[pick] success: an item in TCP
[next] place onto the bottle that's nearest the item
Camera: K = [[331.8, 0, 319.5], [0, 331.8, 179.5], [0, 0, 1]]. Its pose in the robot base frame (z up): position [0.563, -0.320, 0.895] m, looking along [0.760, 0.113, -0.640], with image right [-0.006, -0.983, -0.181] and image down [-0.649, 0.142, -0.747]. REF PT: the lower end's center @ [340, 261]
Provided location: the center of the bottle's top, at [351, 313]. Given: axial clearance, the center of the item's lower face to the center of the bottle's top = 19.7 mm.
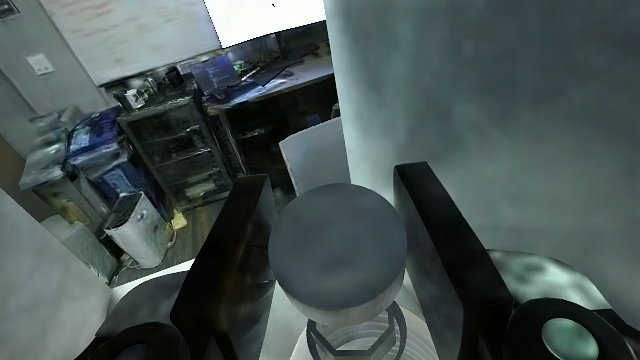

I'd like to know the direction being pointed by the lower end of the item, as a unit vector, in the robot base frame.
[0.20, 0.03, -0.98]
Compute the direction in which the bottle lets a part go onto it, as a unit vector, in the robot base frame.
[0.00, 0.00, -1.00]
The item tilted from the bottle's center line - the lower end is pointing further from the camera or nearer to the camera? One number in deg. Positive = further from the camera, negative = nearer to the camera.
12
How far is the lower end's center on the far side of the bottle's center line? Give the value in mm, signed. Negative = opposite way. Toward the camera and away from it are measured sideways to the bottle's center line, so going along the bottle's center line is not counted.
2.0
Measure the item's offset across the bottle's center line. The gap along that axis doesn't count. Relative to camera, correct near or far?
Near
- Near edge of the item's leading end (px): [356, 325]
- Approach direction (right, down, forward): [0.18, 0.75, 0.64]
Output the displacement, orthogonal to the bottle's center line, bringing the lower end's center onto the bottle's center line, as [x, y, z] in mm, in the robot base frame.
[-2.0, 0.2, 0.0]
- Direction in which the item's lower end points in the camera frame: [0.15, 0.60, 0.78]
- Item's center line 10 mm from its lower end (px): [336, 240]
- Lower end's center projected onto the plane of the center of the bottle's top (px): [351, 305]
